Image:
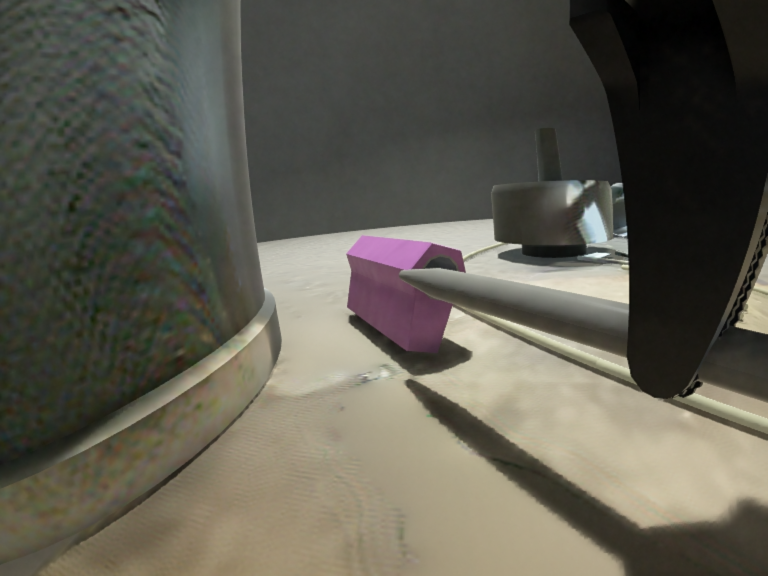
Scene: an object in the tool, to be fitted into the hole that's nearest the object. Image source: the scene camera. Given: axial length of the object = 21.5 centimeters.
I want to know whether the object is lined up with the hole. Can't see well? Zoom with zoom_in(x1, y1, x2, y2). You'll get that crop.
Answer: zoom_in(310, 190, 490, 370)
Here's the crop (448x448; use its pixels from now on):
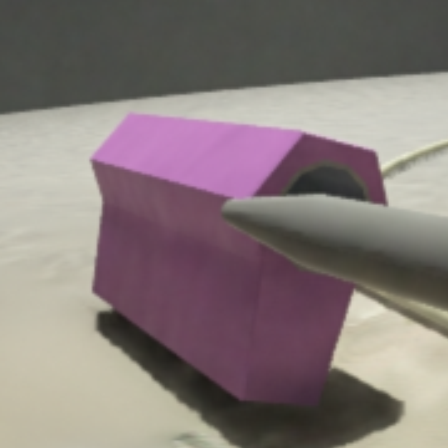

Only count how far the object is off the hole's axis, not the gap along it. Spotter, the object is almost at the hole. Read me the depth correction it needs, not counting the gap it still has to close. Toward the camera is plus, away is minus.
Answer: -10.4 mm

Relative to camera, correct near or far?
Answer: Far
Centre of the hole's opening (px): [324, 217]
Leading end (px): [232, 211]
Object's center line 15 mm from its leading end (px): [322, 232]
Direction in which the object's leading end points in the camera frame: [-0.42, -0.14, 0.90]
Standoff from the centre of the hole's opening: 0.9 mm
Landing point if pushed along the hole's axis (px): [228, 210]
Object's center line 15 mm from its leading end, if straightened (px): [317, 238]
